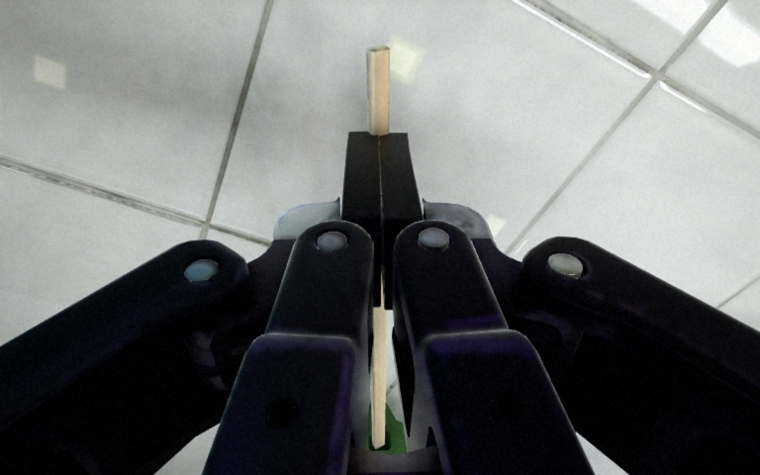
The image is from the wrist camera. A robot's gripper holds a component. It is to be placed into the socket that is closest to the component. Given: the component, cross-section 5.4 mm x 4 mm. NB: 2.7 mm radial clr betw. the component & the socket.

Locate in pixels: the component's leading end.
[378, 443]
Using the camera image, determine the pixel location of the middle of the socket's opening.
[379, 440]
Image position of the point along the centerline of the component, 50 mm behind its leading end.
[378, 387]
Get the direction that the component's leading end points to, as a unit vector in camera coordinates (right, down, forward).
[0.00, 0.75, 0.66]
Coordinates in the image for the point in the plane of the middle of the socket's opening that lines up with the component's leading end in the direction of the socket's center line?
[378, 447]
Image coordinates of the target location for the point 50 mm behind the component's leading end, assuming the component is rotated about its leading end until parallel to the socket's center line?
[377, 383]
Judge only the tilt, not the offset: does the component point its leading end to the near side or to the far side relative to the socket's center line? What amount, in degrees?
far side, 2.0 degrees
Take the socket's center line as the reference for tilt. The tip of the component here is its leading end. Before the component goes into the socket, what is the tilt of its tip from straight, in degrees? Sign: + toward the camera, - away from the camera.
-2.0°
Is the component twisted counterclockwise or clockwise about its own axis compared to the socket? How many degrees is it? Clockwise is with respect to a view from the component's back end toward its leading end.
counterclockwise, 25.6 degrees
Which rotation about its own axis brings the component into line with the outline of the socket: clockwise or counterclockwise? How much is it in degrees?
clockwise, 25.6 degrees
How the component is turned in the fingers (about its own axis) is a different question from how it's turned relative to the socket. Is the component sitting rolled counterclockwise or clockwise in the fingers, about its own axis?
counterclockwise
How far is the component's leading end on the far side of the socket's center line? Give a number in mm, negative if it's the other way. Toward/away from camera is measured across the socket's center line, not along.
-3
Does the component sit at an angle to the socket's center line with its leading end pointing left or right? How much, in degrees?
left, 0.2 degrees
